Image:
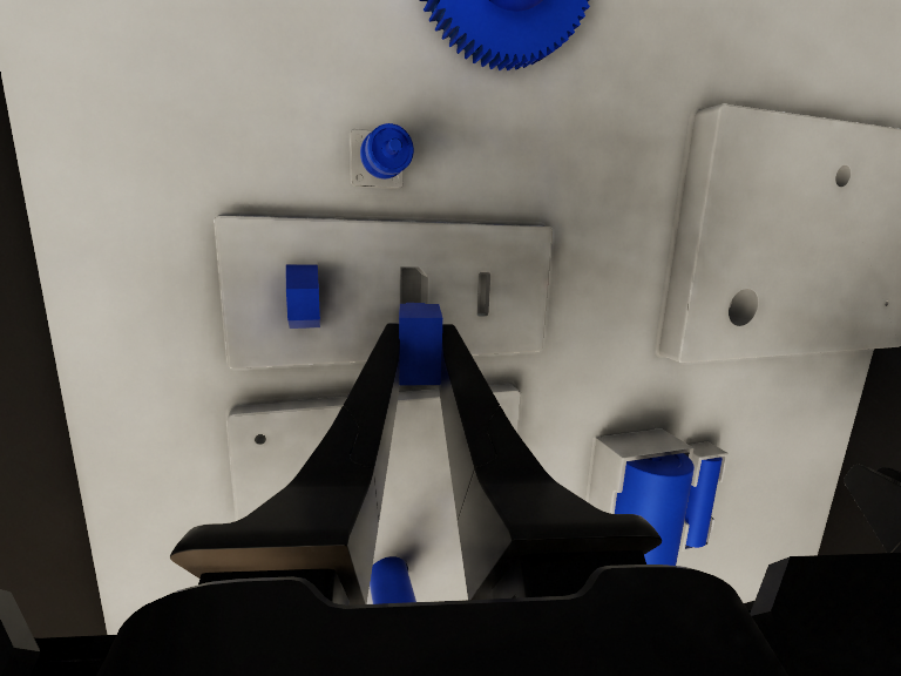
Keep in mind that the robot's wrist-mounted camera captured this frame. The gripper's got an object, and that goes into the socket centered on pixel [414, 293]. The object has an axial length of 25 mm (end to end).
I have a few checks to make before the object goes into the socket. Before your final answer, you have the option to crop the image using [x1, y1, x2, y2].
[340, 250, 500, 410]
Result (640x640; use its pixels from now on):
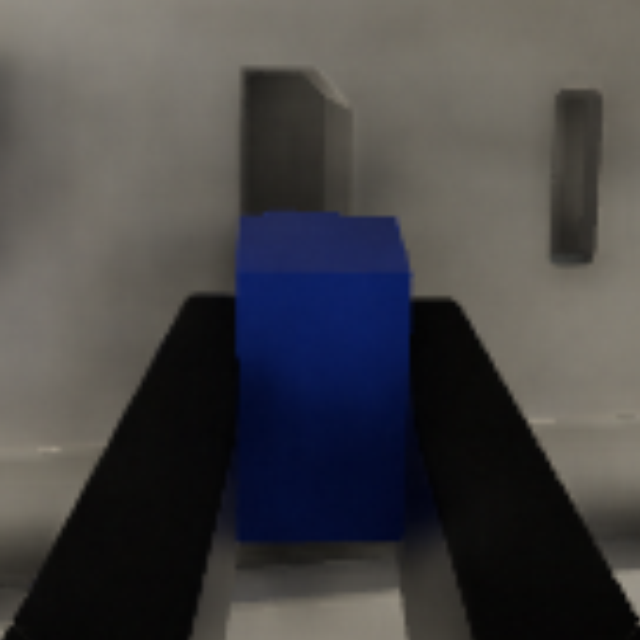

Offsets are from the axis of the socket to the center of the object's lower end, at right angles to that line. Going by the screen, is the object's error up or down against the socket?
The error is down on the screen.

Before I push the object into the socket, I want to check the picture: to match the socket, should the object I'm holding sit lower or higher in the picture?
higher
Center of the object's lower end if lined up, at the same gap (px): [322, 191]
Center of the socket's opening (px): [296, 173]
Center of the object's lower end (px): [313, 305]

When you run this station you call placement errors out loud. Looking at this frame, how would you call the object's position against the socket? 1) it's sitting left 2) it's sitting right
1
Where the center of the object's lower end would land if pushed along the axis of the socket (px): [288, 281]
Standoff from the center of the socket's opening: 9.6 mm

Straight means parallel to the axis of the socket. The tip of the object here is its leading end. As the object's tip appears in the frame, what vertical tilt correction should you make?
Tip tilted down
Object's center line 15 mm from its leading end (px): [318, 363]

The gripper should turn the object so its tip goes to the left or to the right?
So the tip goes to the left.

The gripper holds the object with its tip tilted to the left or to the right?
The tip is tilted to the right.
